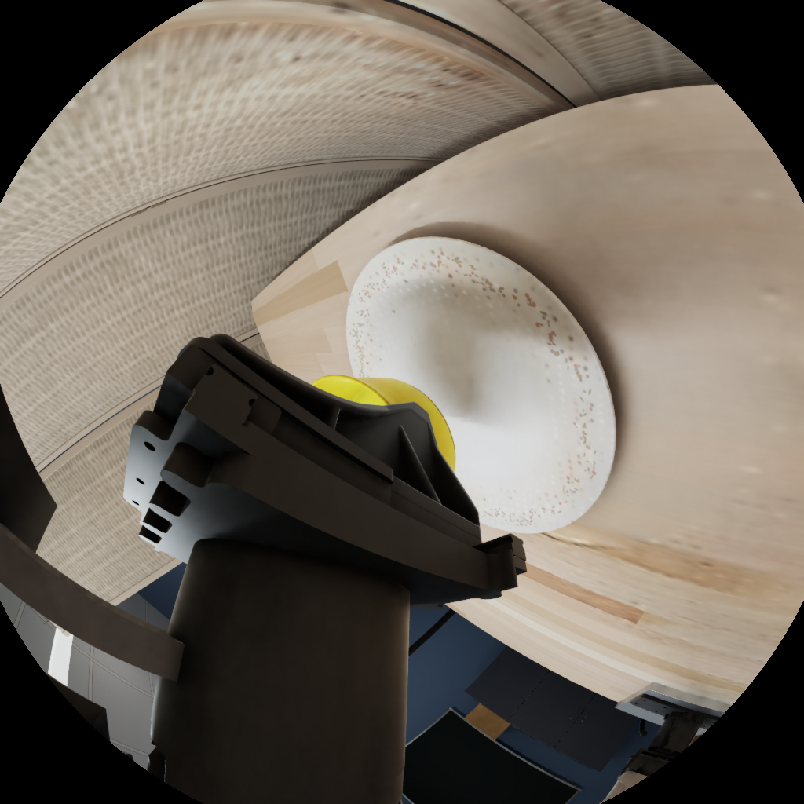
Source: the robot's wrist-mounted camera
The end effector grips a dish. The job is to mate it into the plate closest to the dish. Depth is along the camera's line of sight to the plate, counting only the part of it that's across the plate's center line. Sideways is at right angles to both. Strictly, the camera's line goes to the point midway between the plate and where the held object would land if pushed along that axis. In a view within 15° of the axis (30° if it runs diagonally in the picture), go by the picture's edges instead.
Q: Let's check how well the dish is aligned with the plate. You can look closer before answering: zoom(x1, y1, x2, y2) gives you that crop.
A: zoom(230, 160, 730, 660)
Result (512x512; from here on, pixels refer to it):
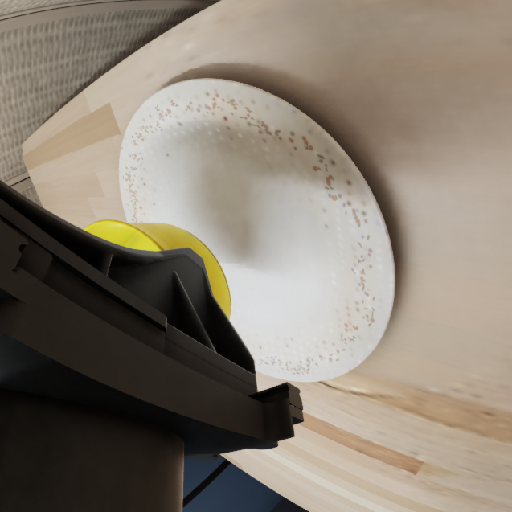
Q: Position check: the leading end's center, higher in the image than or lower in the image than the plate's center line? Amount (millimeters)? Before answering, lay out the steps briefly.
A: Leading end at (171, 291), plate at (221, 259)
Gap along the axis ≈ 48.1 mm
Pushed straight in, it lands at (217, 256)
Its miss has a component of 4.8 px toward the top of the picture
Scale that way ≈ 1.33 px/mm
Offset = 4.8 / 1.33 = 3.6 mm
=> higher, 3.6 mm
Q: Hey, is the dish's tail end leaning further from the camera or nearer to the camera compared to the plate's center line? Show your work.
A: If it were straight, the dish would be seen about 66° from end-on
It's seen about 45° from end-on
Its tail end leans 66 - 45 = 21° nearer to the camera, so its leading end points further from the camera
=> nearer
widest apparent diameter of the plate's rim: 317 px
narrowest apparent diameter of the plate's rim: 210 px
